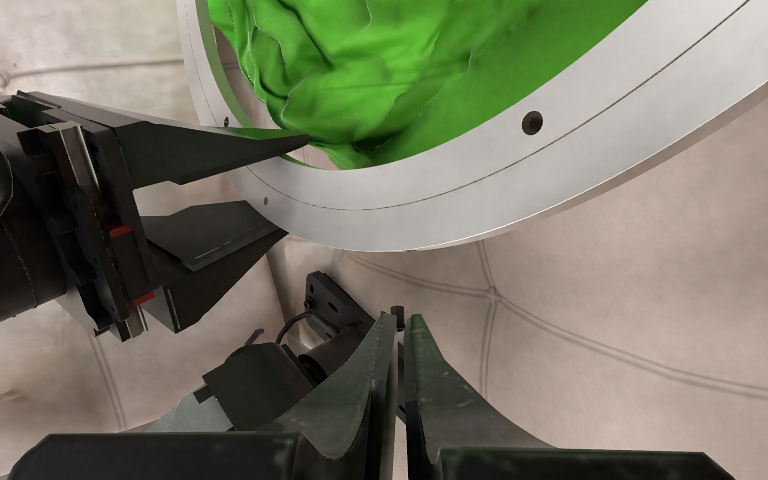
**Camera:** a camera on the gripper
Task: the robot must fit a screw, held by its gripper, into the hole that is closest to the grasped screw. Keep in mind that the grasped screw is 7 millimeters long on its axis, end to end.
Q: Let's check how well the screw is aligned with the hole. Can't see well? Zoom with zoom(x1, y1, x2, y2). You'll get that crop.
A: zoom(350, 230, 460, 340)
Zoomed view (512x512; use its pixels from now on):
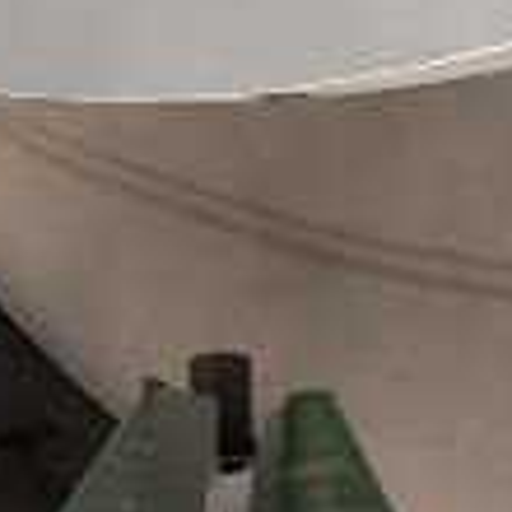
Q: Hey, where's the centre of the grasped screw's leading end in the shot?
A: (219, 362)
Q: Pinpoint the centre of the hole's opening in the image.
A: (282, 95)
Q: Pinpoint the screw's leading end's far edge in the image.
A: (220, 373)
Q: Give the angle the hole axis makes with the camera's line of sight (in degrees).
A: 87
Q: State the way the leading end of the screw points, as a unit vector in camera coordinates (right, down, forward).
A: [-0.03, -0.89, 0.46]
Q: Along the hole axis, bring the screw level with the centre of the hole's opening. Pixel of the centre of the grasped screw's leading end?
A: (208, 98)
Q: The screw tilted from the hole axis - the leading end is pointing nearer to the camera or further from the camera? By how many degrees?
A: 23 deg further
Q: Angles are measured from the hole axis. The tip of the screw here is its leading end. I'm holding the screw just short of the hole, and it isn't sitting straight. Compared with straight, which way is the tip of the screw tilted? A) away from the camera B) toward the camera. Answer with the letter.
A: A
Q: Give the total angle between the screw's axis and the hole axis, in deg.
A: 23
